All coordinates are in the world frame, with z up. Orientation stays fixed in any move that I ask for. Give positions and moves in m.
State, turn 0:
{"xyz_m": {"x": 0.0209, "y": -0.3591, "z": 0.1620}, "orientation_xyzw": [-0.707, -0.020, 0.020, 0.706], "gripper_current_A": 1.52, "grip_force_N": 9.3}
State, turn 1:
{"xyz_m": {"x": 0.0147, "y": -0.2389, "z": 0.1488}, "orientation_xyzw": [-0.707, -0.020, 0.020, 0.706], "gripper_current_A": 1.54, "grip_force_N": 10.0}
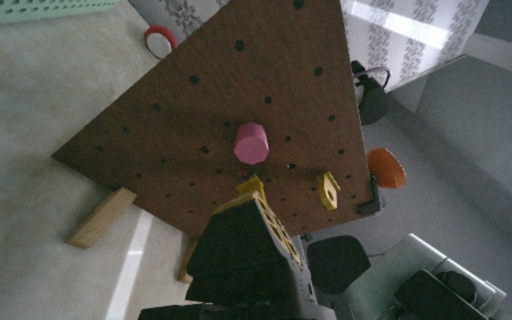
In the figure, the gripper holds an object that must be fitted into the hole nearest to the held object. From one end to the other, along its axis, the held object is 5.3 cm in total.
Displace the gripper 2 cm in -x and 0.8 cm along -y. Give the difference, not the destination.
{"x": -0.0200, "y": -0.0080, "z": 0.0000}
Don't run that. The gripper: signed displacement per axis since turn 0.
{"x": -0.0062, "y": 0.1202, "z": -0.0132}
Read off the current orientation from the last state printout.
[-0.707, -0.020, 0.020, 0.706]
